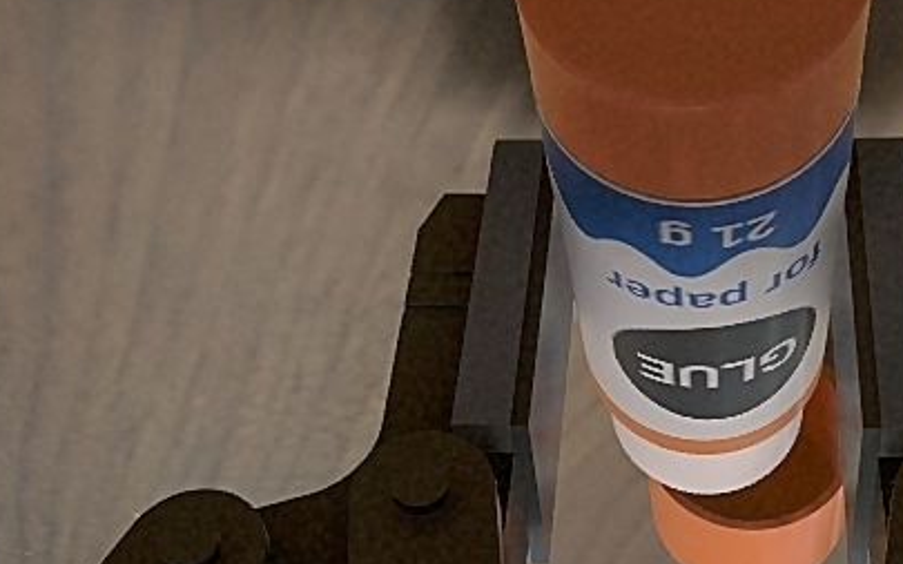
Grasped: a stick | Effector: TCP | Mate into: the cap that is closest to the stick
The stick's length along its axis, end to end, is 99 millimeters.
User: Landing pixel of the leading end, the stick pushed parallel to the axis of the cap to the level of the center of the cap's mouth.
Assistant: (706, 415)

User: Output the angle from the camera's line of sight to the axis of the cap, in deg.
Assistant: 24°

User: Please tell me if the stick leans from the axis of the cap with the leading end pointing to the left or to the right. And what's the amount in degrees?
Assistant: 0°

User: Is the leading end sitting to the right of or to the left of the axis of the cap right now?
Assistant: Left

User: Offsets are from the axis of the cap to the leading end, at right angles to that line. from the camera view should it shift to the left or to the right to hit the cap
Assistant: to the right

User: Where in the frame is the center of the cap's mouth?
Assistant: (750, 428)

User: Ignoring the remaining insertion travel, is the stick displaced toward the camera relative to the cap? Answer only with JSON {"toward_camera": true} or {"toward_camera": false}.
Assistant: {"toward_camera": false}

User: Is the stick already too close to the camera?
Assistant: No

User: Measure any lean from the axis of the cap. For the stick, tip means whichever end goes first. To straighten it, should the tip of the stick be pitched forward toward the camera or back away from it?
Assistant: The tip should be pitched forward toward the camera.

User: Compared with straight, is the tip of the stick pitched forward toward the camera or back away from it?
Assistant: The tip is pitched back away from the camera.

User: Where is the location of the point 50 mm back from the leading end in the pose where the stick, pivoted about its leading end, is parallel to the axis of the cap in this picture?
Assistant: (700, 193)

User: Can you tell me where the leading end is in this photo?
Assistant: (706, 401)

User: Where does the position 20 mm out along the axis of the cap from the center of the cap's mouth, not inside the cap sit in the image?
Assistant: (751, 359)

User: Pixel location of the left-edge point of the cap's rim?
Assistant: (652, 428)

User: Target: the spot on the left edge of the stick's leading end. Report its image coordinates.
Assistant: (610, 400)

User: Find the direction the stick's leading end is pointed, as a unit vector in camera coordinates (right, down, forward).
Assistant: [0.08, 0.45, 0.89]

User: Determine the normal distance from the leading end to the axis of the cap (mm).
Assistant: 6 mm
